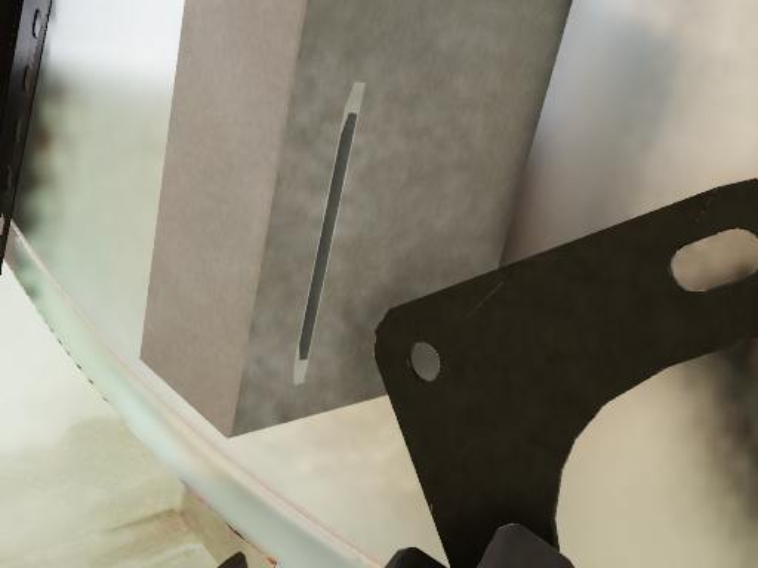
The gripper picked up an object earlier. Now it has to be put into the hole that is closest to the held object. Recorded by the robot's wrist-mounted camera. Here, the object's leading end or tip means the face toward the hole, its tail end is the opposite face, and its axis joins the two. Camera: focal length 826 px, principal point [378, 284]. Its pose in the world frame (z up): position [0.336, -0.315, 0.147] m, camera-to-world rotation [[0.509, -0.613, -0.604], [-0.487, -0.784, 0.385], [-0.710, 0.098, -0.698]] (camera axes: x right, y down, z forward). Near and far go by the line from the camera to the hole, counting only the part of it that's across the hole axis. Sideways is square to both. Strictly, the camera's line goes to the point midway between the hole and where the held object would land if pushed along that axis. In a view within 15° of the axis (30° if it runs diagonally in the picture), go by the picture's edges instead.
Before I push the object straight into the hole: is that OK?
No. Swing the object's tail end 6° to the near side, pivoting on its leading end. Shift the object 8.2 mm toward the top of the picture and 8.9 mm to the near side. Then slide it straight in.
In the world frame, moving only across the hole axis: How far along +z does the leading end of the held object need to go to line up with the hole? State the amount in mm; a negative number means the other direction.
+4.1
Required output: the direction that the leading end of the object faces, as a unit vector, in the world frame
[-0.42, 0.90, 0.08]
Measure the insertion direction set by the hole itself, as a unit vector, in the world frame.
[-0.48, 0.88, 0.00]
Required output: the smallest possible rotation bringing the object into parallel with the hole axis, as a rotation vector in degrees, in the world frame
[-4, -2, 4]
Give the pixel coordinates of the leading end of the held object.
[375, 328]
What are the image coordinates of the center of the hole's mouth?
[325, 243]
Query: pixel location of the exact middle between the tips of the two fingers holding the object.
[482, 553]
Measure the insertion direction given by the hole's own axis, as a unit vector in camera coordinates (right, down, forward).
[-0.67, -0.39, 0.63]
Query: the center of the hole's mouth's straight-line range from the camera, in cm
14.5 cm
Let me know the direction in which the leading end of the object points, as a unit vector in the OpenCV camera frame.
[-0.71, -0.44, 0.54]
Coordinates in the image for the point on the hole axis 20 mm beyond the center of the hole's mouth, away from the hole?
[404, 288]
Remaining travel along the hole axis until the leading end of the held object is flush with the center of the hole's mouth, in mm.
12.4 mm
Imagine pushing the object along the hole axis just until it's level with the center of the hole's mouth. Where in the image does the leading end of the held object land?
[330, 300]
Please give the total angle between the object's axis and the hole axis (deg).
6
